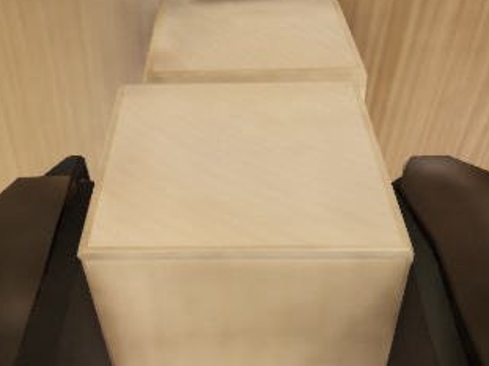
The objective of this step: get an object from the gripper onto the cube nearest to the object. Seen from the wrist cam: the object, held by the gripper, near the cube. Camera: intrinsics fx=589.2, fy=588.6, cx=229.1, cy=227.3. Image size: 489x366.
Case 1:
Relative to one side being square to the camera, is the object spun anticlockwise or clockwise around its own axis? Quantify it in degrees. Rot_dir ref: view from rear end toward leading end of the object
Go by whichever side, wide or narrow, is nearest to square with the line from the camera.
1° anticlockwise

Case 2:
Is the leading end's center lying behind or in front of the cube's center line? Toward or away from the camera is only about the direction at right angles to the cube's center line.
in front

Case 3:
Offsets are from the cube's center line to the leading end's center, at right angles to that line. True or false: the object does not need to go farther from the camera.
False

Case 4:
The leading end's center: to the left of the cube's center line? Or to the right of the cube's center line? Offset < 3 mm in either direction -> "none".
none

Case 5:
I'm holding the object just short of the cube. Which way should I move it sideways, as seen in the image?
Right.

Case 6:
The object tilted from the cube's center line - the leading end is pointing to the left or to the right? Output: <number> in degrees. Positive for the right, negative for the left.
1
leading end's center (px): [243, 175]
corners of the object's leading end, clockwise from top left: [117, 83], [364, 75], [342, 248], [149, 253]
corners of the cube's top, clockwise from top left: [139, 77], [372, 69], [350, 232], [163, 237]
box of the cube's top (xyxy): [139, 69, 372, 237]
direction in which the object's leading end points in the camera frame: [0.01, -0.67, 0.74]
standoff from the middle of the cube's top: 5.7 mm
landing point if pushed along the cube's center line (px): [242, 152]
